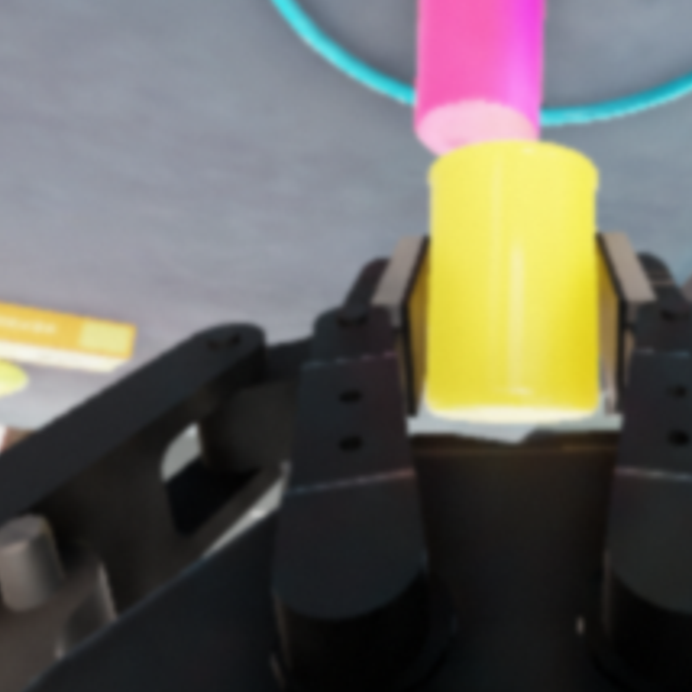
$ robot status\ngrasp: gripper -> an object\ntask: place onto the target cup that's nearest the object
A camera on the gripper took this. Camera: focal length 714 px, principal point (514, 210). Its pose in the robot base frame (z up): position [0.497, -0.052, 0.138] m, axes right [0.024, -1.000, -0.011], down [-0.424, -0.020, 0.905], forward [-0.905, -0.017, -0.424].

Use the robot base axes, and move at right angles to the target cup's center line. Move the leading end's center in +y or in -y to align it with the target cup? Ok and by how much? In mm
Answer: +y, 8.3 mm
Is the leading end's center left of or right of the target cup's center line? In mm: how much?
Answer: Right, 8.3 mm
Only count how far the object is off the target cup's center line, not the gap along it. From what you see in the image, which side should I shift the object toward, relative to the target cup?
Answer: The left
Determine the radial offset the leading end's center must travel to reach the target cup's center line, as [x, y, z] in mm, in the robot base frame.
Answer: [1.4, 8.3, 0.0]
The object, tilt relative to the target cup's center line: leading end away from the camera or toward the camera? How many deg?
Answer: Toward, 4°
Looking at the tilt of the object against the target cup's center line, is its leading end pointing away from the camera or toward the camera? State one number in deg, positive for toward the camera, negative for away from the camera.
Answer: +4
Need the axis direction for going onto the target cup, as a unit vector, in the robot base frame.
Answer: [0.00, 0.00, -1.00]
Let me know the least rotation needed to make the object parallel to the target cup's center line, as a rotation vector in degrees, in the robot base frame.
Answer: [0, 4, 0]
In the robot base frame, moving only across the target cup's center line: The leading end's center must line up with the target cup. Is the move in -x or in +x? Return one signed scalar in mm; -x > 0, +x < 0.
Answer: -1.4
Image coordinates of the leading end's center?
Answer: (513, 177)
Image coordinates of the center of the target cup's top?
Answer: (477, 137)
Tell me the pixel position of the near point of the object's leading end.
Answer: (516, 139)
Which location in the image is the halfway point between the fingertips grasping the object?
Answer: (513, 286)
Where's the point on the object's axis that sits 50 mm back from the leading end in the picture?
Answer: (511, 408)
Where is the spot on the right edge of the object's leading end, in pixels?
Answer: (596, 179)
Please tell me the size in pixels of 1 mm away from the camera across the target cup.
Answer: 2.3
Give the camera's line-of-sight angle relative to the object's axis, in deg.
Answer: 66°
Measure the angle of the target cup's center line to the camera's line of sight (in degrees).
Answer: 59°
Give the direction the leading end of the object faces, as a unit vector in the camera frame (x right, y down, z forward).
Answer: [0.00, -0.93, 0.36]
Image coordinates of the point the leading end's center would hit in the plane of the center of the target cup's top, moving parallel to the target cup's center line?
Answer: (513, 141)
